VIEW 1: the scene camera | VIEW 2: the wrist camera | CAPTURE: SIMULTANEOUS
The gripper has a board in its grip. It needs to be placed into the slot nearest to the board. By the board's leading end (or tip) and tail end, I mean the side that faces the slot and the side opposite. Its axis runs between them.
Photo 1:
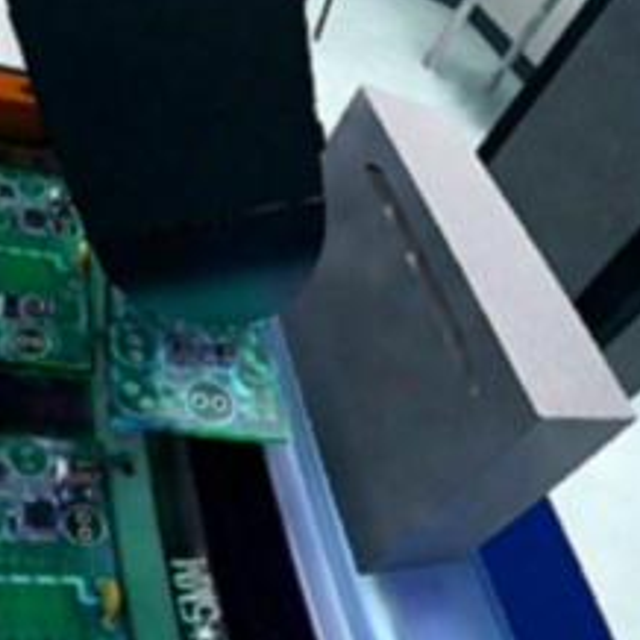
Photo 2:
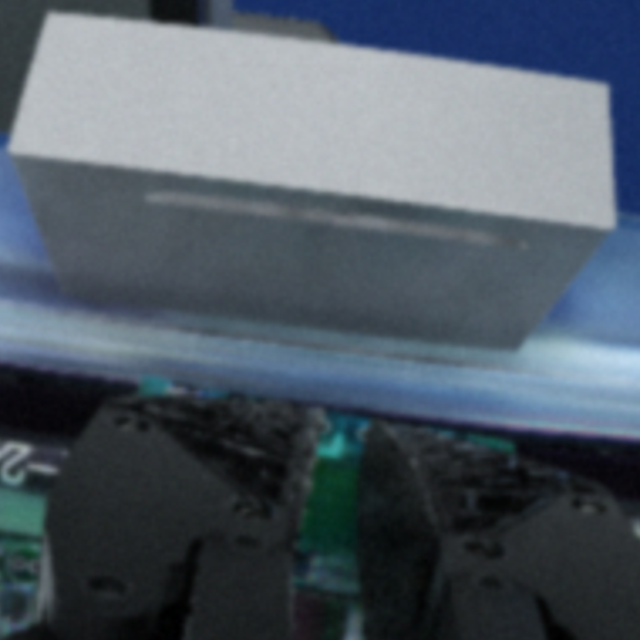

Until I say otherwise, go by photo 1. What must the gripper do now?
Swing the board's tail end 3° toward the bottom of the picture and 2° to the near side, pivoting on its leading end. Move the board 12.5 mm toward the top of the picture and 7.9 mm to the near side. Then guide it straight in.
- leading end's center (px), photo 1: (263, 296)
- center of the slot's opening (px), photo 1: (417, 259)
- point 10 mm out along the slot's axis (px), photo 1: (378, 251)
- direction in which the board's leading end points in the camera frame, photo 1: [0.83, 0.17, 0.53]
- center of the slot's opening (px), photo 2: (339, 218)
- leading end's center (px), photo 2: (328, 410)
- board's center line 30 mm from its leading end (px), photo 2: (299, 580)
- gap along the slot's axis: 29.8 mm
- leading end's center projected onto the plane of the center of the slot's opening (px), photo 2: (344, 255)
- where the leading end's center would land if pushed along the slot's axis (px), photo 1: (386, 313)
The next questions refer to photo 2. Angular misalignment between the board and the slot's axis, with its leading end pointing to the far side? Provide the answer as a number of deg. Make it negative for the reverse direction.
1
